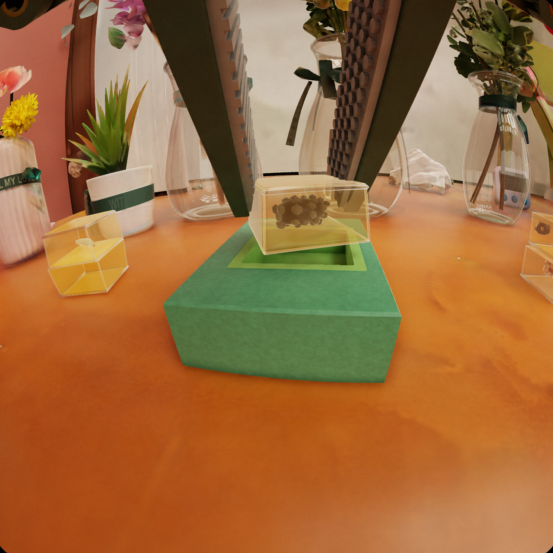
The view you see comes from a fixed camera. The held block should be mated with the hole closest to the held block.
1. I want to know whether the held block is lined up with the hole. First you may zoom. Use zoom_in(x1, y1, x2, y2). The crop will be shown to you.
zoom_in(190, 90, 410, 310)
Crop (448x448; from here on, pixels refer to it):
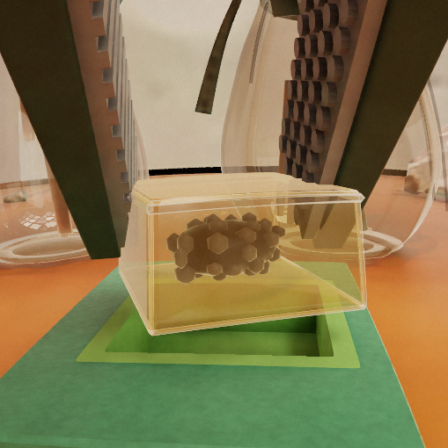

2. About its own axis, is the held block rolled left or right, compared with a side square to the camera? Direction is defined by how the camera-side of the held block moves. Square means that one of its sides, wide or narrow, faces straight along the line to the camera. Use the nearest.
Right

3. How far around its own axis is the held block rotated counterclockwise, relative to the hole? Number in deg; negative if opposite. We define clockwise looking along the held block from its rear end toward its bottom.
22.6

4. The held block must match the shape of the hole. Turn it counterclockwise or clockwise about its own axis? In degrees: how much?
Clockwise, 22.6 degrees

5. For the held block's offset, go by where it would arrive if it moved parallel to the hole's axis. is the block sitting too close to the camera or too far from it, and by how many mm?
too close to the camera, 1.5 mm

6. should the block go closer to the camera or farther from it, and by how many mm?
farther from the camera, 1.5 mm

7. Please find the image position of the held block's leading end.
(228, 287)

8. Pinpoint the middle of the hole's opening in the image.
(227, 312)

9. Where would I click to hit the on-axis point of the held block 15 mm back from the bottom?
(225, 188)

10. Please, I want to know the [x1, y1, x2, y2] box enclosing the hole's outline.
[103, 283, 334, 356]

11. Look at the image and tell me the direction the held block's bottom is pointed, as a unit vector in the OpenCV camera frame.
[0.06, 0.90, 0.44]

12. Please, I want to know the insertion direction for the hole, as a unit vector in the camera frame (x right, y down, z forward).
[0.06, 0.90, 0.44]

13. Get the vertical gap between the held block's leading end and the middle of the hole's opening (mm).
4.4 mm

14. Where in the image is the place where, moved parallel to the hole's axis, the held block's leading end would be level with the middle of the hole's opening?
(229, 315)

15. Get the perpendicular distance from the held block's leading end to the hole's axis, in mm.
1.5 mm
